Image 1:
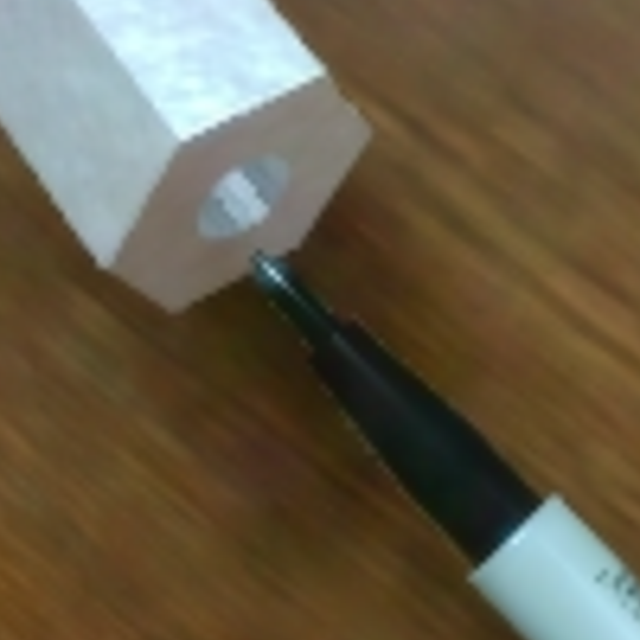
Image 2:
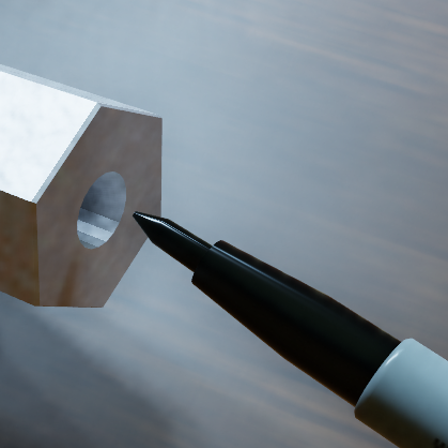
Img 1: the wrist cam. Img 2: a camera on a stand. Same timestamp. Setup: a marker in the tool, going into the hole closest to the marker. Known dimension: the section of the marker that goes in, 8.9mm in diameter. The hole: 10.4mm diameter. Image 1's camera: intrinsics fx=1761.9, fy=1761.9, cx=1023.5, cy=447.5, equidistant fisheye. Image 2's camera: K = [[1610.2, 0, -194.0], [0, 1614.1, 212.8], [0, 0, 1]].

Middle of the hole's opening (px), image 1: (243, 198)
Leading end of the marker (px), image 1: (253, 252)
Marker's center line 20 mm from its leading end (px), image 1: (398, 414)
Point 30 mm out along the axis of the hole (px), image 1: (430, 431)
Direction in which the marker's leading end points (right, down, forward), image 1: [-0.66, -0.73, -0.19]
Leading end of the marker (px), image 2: (134, 213)
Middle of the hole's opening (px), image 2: (102, 210)
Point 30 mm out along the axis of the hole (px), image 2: (311, 289)
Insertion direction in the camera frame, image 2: [-0.70, -0.31, 0.65]
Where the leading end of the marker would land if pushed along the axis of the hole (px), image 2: (91, 197)
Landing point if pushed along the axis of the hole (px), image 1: (215, 203)
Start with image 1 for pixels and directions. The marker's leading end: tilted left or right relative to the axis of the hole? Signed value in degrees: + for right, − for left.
-3
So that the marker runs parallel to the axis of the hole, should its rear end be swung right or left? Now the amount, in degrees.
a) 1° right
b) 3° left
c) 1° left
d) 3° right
b
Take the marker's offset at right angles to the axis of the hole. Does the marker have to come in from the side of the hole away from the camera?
No
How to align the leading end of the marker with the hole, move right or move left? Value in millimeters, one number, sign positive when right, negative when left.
+2
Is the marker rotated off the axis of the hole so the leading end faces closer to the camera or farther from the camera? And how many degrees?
17° closer
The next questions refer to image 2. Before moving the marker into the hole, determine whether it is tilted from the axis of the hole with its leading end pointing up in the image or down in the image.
Up
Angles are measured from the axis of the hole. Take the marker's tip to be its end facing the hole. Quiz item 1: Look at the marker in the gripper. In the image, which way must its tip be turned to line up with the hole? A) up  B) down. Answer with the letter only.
B
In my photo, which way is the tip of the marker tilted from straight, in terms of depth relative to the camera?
Toward the camera
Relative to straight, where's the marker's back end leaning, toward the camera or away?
It's leaning away from the camera.
